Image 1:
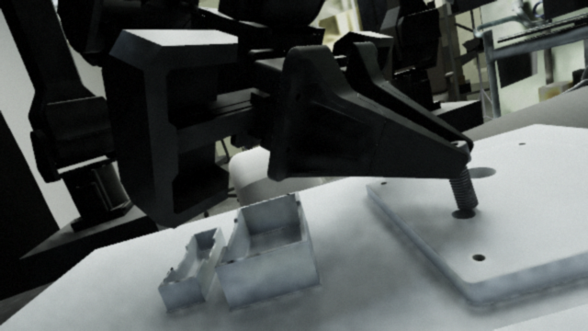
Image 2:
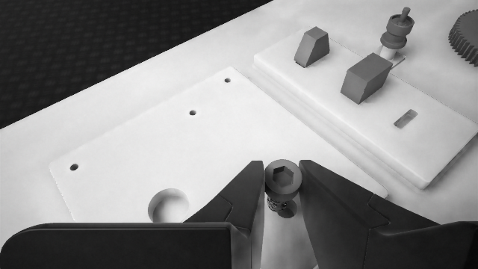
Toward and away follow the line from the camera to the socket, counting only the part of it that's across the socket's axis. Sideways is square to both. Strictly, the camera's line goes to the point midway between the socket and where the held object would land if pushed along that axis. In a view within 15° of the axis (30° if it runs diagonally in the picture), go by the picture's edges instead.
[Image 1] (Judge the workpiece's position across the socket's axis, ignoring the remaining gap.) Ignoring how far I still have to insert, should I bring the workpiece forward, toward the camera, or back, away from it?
I should bring it forward.
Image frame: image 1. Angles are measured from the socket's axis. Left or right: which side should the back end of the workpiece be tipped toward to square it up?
Right
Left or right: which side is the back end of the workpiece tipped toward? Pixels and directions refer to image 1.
Left
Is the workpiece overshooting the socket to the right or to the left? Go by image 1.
right
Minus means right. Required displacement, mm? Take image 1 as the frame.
2.2 mm
